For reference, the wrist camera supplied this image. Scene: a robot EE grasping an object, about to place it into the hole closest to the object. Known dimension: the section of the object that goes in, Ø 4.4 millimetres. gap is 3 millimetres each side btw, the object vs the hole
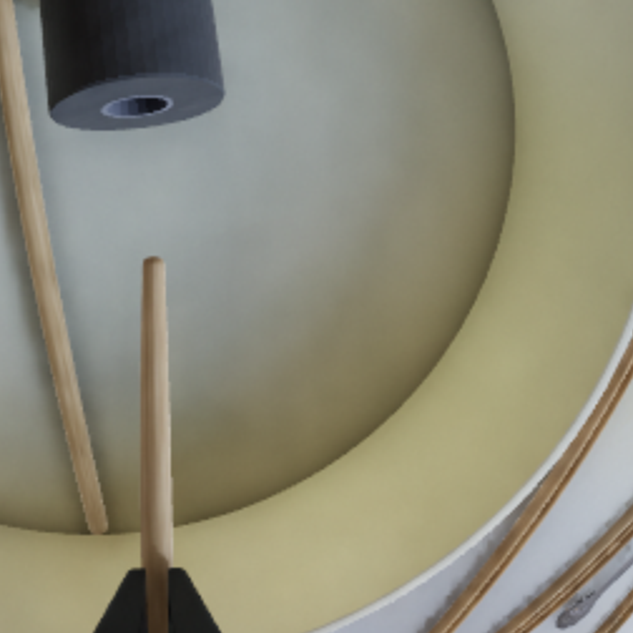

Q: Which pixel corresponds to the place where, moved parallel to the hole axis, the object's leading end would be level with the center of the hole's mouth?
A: (136, 103)
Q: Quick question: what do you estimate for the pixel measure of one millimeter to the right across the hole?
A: 6.0
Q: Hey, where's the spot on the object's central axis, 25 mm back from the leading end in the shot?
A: (154, 404)
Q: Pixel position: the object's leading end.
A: (153, 256)
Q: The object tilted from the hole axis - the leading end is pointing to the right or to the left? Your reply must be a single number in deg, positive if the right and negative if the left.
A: 6.1
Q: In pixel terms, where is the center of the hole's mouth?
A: (137, 106)
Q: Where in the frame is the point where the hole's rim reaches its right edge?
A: (168, 103)
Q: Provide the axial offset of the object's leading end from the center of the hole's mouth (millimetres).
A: 26.5 mm
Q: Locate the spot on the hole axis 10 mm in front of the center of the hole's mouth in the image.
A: (143, 161)
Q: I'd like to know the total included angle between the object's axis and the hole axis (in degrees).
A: 6.1°
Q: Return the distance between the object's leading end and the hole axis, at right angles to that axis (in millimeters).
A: 2.0 mm
